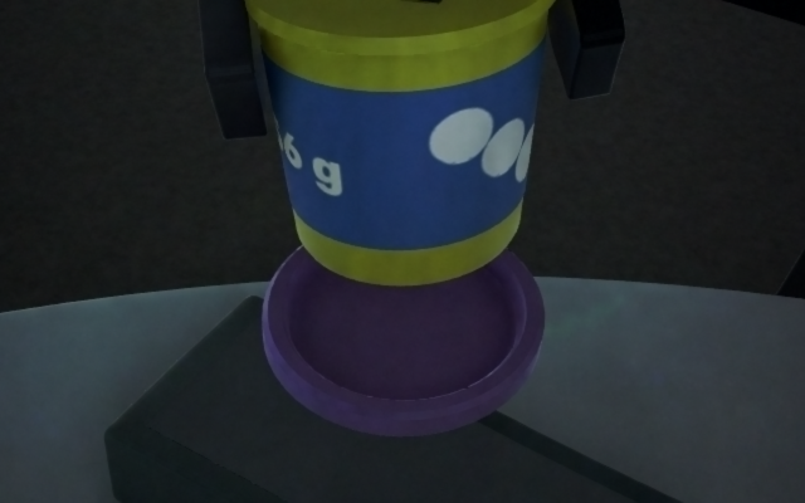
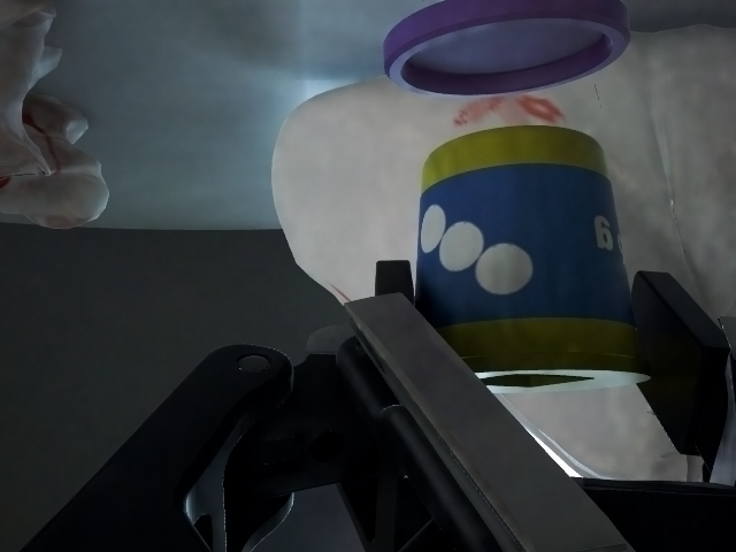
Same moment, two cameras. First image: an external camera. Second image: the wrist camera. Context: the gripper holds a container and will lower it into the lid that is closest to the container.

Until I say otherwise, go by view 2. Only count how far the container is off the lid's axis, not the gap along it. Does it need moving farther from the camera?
No.

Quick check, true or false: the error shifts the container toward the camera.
False

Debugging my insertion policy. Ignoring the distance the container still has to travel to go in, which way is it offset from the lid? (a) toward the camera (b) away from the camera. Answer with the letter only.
b

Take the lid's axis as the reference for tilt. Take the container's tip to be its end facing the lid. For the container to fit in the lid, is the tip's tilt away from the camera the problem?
Yes

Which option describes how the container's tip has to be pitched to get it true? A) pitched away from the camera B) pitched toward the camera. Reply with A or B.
B

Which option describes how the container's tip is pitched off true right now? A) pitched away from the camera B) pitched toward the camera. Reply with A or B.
A
